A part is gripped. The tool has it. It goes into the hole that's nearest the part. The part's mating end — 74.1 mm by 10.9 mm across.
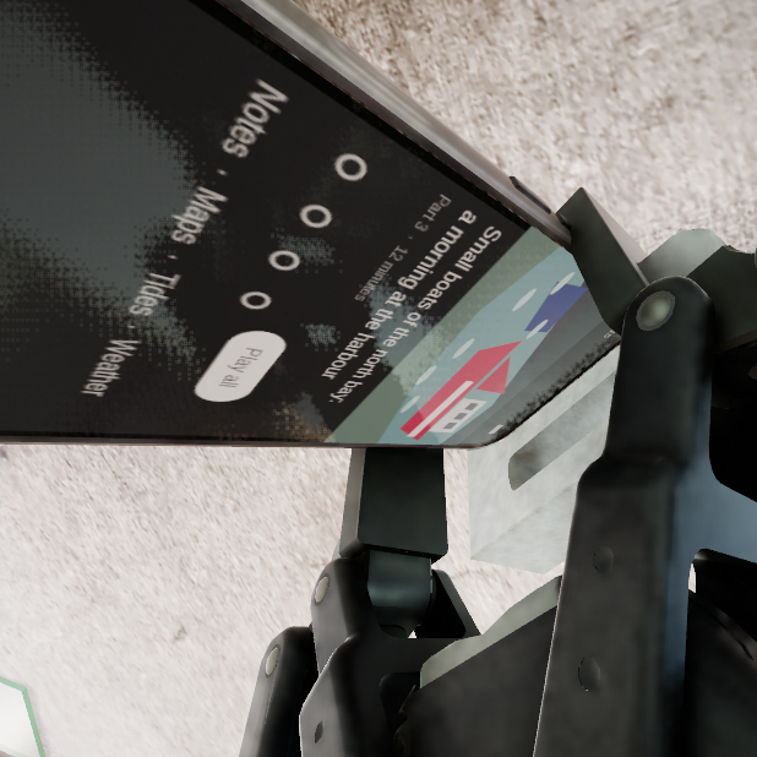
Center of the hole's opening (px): (584, 415)
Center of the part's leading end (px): (564, 374)
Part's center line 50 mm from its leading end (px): (434, 338)
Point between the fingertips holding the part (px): (487, 323)
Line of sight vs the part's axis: 35.0°
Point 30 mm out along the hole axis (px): (516, 376)
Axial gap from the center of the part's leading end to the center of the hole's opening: 17 mm
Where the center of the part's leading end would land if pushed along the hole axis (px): (599, 396)
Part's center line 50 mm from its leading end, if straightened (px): (420, 285)
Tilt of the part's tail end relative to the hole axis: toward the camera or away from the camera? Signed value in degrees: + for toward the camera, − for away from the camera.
20.0
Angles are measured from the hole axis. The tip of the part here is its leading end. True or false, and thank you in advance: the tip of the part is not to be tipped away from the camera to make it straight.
True
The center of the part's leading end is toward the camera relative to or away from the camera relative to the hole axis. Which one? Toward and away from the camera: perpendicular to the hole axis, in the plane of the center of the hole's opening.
Toward
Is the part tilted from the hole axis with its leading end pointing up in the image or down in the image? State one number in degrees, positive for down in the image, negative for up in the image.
-10.1
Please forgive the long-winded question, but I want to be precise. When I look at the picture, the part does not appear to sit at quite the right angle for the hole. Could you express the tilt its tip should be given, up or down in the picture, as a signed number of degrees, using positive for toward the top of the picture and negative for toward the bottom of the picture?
-10.1°
